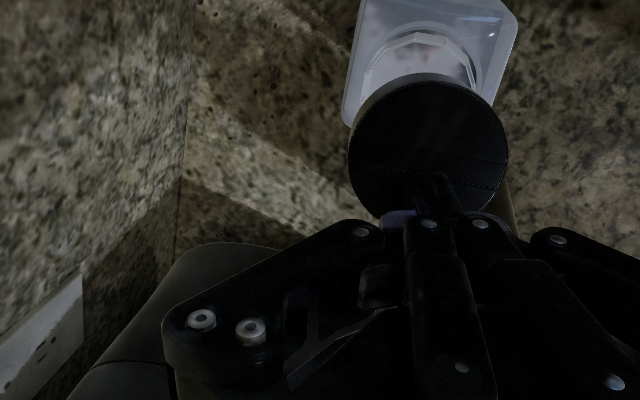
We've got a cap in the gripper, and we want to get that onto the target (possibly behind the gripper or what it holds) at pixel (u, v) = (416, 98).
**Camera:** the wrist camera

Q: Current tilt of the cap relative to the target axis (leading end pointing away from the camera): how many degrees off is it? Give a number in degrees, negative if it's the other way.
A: 5
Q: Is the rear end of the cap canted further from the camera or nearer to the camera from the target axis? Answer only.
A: Nearer
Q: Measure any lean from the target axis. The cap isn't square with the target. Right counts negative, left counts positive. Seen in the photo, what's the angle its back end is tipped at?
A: -9°
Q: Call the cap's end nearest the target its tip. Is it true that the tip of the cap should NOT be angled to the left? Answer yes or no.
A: yes
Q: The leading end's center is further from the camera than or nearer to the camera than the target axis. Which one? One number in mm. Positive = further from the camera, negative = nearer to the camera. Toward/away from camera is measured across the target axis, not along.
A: 9.8
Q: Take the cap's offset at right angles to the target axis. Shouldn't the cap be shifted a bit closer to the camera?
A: Yes
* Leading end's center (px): [420, 145]
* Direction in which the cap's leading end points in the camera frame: [0.08, -0.40, 0.91]
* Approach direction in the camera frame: [0.24, -0.45, 0.86]
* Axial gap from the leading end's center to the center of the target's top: 28.8 mm
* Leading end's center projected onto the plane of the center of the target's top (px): [423, 121]
